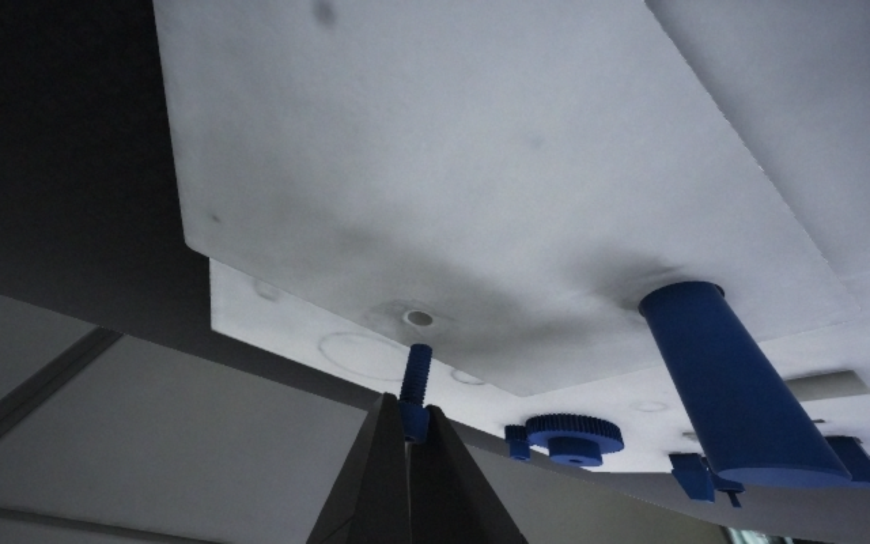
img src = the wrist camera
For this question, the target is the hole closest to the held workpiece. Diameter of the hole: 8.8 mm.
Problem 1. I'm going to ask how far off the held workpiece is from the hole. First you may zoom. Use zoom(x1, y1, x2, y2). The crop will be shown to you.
zoom(330, 290, 520, 480)
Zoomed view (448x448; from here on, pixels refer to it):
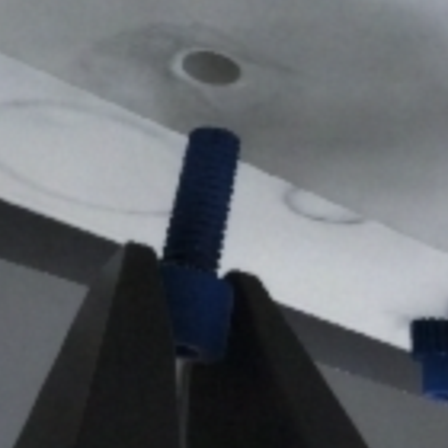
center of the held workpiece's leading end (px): (215, 139)
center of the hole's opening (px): (210, 69)
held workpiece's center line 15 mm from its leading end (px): (194, 241)
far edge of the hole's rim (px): (207, 84)
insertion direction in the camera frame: [0.16, -0.73, 0.67]
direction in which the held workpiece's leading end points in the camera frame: [0.15, -0.73, 0.67]
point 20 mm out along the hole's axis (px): (180, 200)
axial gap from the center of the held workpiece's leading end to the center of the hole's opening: 7.1 mm
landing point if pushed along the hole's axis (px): (223, 98)
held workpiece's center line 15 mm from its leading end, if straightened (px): (194, 241)

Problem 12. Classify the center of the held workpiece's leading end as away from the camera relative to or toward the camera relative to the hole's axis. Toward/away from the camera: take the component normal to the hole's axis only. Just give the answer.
away

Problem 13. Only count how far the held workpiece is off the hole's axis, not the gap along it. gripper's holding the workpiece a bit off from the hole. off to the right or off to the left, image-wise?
to the right

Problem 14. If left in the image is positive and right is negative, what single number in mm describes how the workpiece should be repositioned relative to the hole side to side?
+2.9 mm
